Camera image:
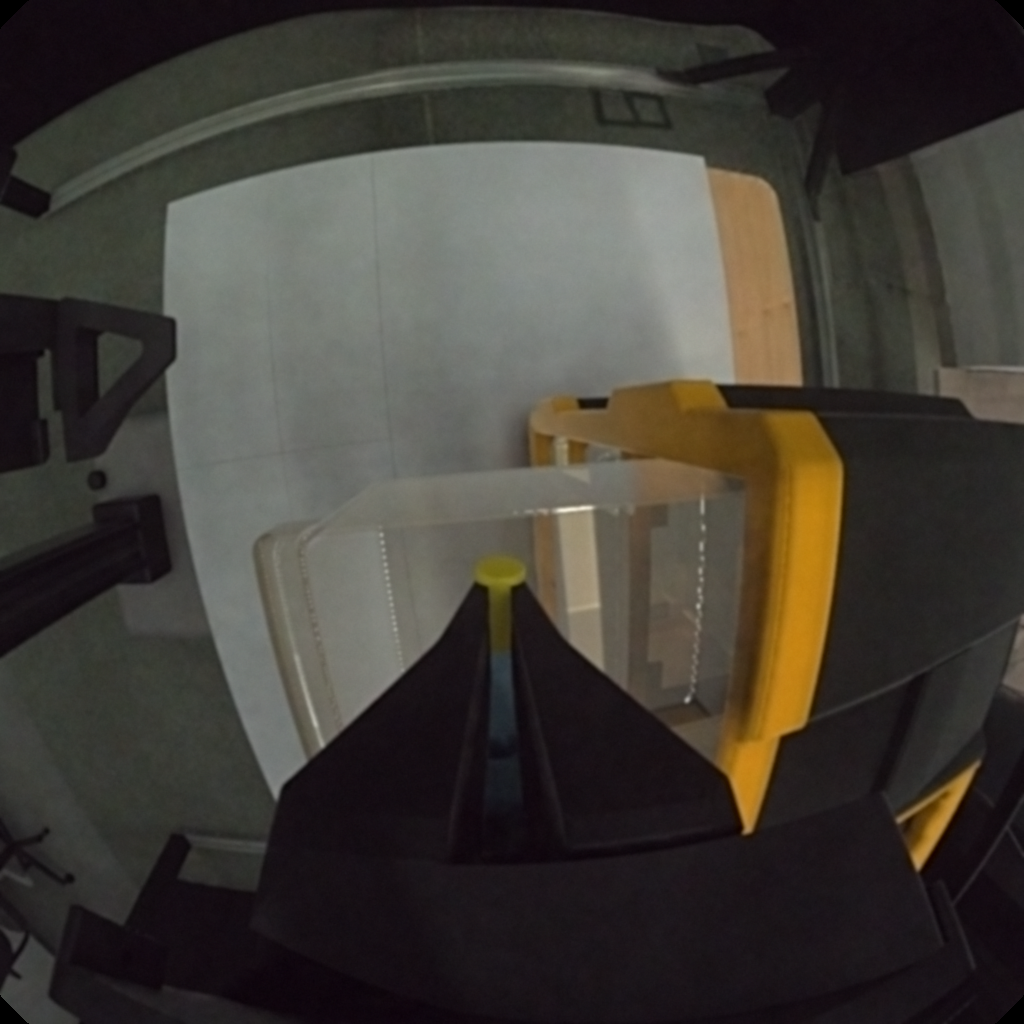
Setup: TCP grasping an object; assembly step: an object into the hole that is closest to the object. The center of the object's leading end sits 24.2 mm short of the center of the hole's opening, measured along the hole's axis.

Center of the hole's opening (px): [498, 745]
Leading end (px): [497, 649]
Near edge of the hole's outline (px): [498, 759]
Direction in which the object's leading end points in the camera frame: [-0.03, 0.93, 0.37]
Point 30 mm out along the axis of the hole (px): [491, 645]
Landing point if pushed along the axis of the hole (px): [502, 725]
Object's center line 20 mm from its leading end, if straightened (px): [493, 575]
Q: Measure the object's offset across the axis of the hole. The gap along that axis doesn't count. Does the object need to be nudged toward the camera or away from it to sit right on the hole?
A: Toward it
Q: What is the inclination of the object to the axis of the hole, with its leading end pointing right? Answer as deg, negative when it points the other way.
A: -4
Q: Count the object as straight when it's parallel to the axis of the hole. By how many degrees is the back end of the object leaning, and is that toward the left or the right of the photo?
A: 4°, toward the right.
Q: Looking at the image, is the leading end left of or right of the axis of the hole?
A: Right
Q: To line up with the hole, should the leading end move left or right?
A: Left
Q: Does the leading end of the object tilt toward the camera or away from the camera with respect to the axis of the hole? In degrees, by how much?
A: Away, 10 degrees
